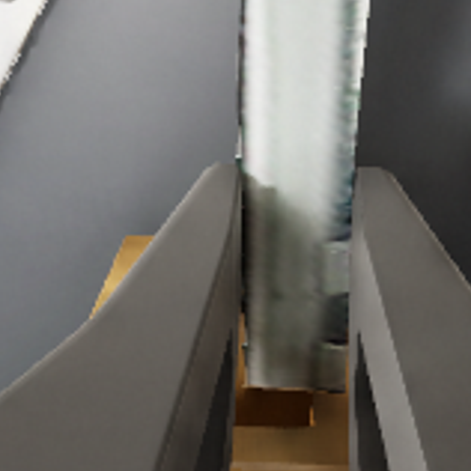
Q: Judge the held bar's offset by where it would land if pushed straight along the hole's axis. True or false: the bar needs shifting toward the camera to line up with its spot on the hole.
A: True
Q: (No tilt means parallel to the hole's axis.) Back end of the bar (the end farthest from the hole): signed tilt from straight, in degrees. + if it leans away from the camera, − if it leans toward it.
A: -19°
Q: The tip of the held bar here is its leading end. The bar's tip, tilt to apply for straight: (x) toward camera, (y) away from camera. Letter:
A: x
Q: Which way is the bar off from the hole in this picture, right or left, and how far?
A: Right, 4.4 mm
